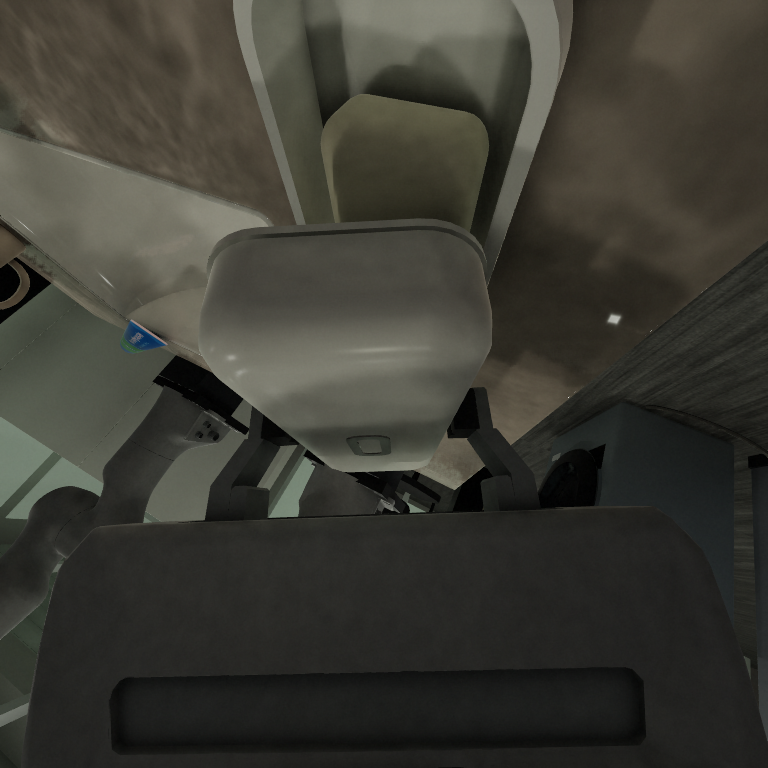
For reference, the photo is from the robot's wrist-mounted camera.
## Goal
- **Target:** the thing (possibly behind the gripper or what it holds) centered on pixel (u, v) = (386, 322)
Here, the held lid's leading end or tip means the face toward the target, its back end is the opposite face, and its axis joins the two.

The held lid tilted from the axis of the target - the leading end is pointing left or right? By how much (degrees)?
27° left

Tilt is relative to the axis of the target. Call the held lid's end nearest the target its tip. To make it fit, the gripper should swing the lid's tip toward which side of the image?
Right

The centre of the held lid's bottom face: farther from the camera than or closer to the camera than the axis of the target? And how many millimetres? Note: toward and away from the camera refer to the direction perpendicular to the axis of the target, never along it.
16 mm farther

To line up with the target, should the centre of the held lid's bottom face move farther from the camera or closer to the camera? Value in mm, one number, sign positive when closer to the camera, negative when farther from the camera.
16

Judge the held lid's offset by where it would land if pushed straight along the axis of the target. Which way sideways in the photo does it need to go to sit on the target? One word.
left

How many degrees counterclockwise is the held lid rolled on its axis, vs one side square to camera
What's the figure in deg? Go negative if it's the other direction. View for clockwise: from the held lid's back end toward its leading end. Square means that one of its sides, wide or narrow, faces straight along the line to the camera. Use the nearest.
5
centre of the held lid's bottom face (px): (369, 383)
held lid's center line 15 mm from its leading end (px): (370, 417)
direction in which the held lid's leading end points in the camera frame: [-0.03, -0.91, 0.40]
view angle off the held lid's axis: 66°
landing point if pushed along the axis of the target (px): (390, 347)
